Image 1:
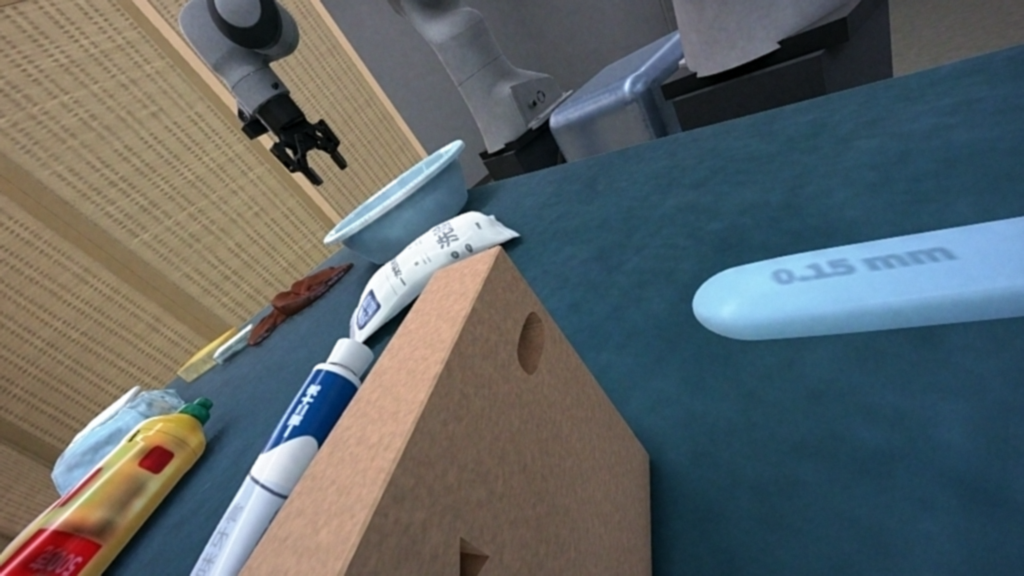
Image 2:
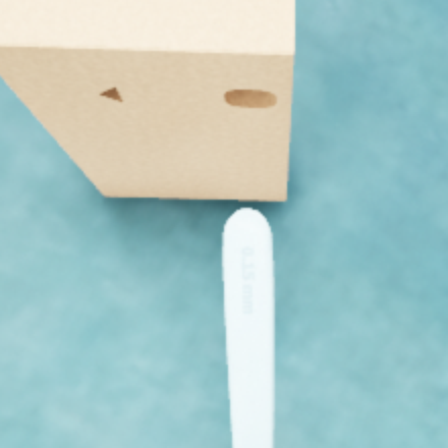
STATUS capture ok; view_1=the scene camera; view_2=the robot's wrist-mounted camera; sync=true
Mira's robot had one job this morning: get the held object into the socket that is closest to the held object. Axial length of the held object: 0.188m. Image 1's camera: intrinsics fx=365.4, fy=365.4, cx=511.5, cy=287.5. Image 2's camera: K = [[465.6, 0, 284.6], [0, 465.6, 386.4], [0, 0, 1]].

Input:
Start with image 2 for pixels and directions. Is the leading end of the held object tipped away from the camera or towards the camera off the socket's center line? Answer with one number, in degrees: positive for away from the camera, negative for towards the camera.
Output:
-9.6
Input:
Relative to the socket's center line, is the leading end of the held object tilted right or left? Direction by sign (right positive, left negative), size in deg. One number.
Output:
-1.3
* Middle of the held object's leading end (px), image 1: (692, 308)
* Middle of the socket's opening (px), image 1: (532, 341)
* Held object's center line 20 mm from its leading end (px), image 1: (838, 292)
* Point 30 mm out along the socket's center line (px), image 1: (672, 310)
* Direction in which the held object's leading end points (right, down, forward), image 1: [-0.89, 0.15, 0.43]
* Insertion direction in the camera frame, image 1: [-0.81, 0.27, 0.52]
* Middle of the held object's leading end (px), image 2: (247, 208)
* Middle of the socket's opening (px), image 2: (250, 99)
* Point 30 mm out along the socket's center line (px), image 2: (248, 197)
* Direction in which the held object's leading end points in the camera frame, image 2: [0.01, -0.99, -0.15]
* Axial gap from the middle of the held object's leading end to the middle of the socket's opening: 33.4 mm
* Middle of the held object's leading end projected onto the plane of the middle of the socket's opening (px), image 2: (249, 99)
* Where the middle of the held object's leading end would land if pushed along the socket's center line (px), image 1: (532, 344)
